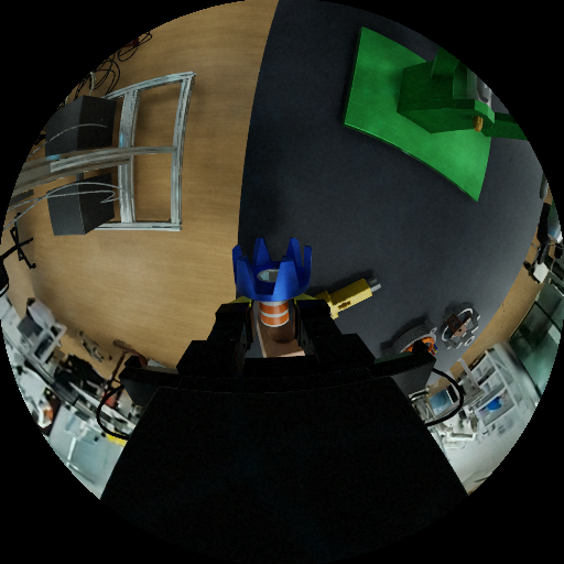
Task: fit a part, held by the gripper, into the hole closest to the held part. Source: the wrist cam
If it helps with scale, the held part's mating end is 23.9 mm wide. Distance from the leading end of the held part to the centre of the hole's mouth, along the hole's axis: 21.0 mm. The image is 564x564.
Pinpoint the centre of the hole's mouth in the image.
(283, 332)
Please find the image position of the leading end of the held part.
(274, 318)
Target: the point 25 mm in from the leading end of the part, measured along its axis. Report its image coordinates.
(273, 293)
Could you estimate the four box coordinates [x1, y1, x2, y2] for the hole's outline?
[268, 321, 297, 343]
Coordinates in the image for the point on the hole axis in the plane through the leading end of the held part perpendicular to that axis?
(282, 316)
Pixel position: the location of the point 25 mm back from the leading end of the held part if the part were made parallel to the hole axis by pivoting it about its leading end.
(273, 295)
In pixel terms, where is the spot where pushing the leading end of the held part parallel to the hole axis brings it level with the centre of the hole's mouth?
(275, 333)
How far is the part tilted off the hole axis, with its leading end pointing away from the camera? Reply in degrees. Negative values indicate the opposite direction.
-6
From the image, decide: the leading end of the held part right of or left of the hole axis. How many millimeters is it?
7 mm left
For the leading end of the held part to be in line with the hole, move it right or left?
Right
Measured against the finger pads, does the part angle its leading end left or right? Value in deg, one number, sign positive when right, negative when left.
0
